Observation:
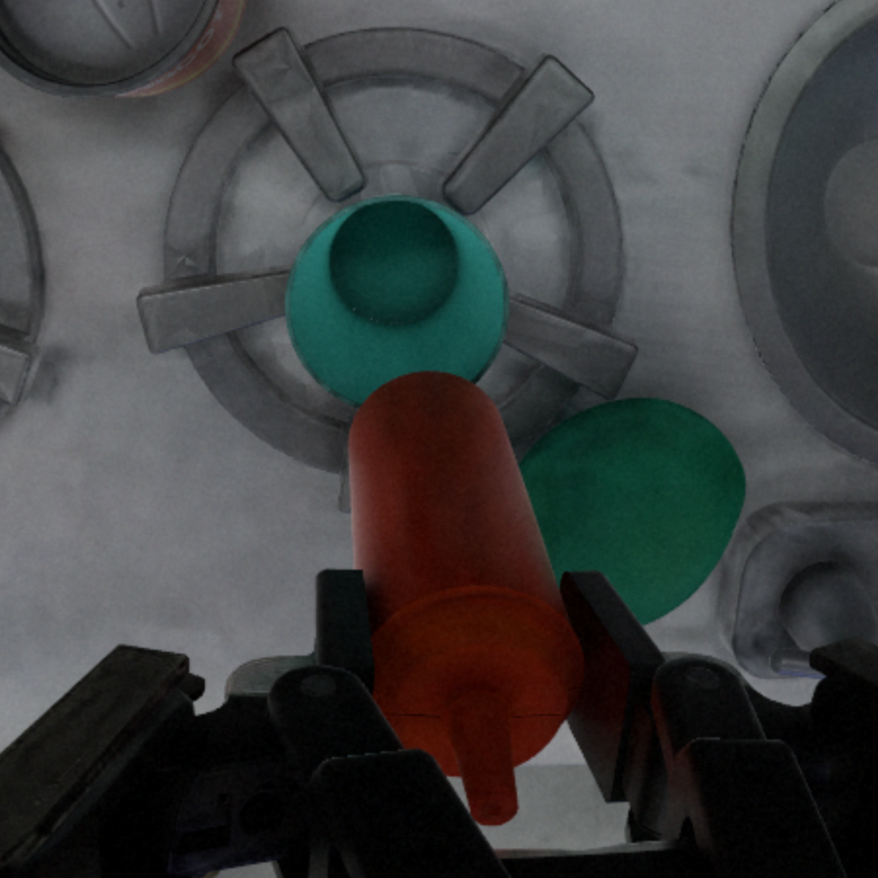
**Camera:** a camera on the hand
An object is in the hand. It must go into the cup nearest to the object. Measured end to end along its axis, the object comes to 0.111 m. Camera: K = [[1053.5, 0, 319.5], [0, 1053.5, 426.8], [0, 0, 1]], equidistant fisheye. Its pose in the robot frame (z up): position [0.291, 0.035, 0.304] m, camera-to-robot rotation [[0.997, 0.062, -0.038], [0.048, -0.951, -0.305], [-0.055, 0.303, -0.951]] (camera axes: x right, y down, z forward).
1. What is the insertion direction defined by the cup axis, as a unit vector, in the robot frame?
[0.00, 0.00, -1.00]

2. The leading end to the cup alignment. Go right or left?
Left

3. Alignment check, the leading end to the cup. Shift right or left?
Left

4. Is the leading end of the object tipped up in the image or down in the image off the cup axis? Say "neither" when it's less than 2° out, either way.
Up

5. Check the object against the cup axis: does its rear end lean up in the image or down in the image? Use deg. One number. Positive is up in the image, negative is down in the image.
-7

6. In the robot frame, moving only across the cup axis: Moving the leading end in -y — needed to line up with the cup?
No

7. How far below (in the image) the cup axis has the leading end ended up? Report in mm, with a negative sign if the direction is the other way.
29.6

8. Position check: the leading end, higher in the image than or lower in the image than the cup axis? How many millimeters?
29.6 mm lower

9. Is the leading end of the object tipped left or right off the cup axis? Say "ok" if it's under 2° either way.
Left

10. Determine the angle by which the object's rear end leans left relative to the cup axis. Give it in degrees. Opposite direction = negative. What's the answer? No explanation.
-3

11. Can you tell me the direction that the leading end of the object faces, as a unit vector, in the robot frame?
[-0.05, 0.12, -0.99]

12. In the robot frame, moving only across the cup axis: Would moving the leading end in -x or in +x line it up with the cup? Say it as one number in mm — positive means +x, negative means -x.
-8.5

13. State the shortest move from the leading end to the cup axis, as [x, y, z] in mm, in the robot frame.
[-8.5, 29.2, 0.0]
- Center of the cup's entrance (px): [397, 307]
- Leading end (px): [426, 442]
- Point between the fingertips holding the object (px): [456, 622]
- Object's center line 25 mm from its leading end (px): [437, 496]
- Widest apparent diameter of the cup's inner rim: 214 px
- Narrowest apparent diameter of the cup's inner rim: 207 px
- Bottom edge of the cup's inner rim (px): [395, 410]
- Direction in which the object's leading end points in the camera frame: [0.01, -0.42, 0.91]

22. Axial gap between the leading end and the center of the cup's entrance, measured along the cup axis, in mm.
Can't tell exactly when looking along the axis: roughly 0 to 17 mm. A look from the side would settle it.
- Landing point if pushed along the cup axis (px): [426, 439]
